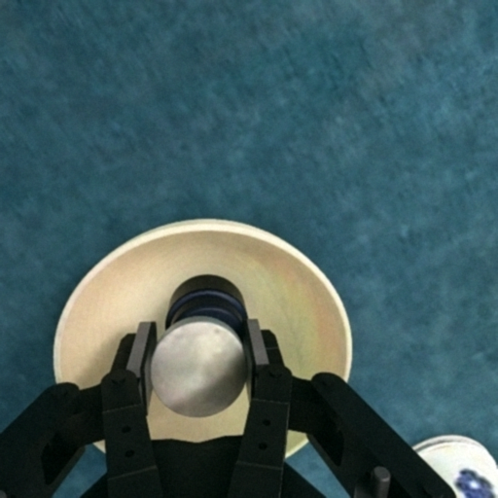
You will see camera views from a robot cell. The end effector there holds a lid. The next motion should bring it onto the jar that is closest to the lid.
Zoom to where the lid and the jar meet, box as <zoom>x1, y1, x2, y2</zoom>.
<zoom>120, 290, 280, 450</zoom>
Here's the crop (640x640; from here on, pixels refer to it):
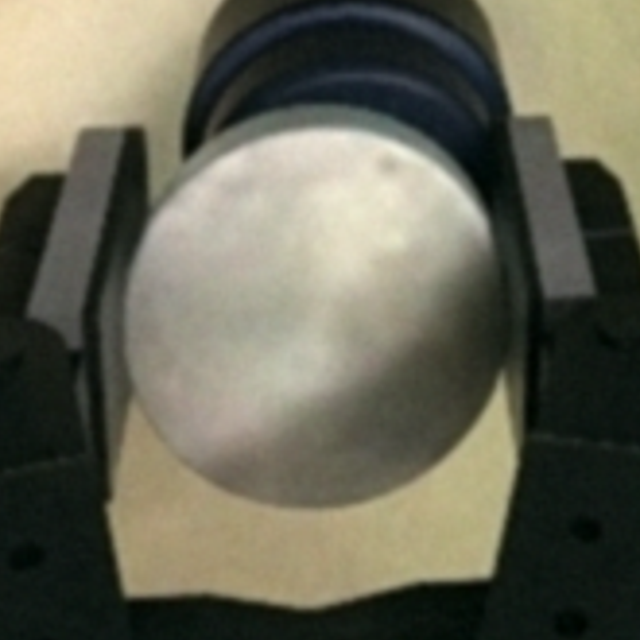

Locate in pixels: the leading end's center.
(319, 283)

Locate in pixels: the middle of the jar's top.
(350, 204)

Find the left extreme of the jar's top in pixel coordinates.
(197, 205)

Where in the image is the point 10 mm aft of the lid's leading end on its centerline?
(318, 313)

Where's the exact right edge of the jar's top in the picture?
(500, 202)

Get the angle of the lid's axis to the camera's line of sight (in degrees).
18°

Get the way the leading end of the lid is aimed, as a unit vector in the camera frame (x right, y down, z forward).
[-0.10, -0.05, 0.99]

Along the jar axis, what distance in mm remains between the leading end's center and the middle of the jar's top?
7.5 mm

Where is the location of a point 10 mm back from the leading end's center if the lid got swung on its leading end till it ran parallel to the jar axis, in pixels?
(317, 337)

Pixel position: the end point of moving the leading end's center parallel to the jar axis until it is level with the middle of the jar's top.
(320, 246)

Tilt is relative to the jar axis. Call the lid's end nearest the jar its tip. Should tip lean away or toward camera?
toward

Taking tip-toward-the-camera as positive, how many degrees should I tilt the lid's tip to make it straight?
16 degrees

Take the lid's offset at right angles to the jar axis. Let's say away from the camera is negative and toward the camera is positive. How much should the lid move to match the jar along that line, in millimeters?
+5.5 mm

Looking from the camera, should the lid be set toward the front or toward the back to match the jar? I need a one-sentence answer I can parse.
It should be set toward the front.
